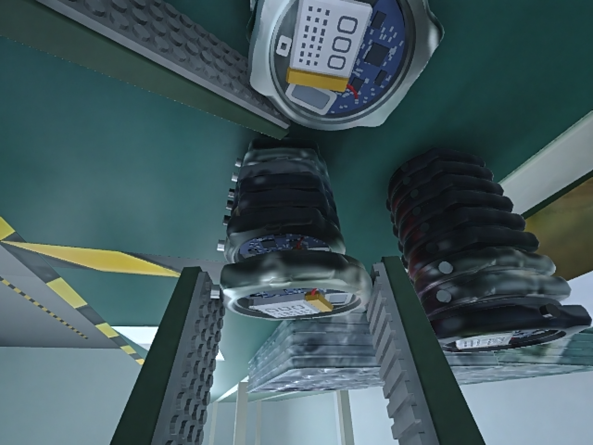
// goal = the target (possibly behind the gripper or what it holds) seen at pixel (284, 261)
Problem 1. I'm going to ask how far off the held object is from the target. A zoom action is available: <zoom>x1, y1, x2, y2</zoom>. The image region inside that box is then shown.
<zoom>180, 130, 450, 400</zoom>
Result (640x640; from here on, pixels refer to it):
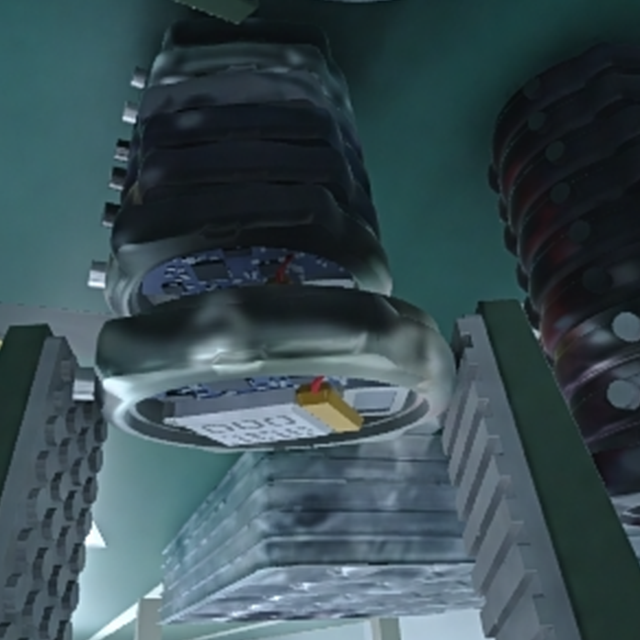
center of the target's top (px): (248, 311)
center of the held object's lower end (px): (274, 346)
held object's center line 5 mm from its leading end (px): (275, 383)
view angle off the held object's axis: 71°
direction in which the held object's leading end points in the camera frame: [-0.04, -0.87, 0.50]
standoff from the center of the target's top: 11.4 mm
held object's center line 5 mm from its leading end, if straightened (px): (275, 382)
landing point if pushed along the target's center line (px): (272, 271)
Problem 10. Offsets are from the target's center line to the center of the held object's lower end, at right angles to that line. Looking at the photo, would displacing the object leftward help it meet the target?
Yes
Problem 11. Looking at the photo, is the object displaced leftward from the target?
No
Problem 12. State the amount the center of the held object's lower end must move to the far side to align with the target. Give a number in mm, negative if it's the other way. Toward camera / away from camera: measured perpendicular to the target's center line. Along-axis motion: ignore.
12.6
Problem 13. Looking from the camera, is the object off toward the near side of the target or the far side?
Near side
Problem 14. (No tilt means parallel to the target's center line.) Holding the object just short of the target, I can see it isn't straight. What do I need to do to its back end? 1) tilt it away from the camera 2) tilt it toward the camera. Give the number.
2
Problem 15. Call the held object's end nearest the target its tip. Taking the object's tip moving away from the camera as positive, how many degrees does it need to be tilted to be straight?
5°
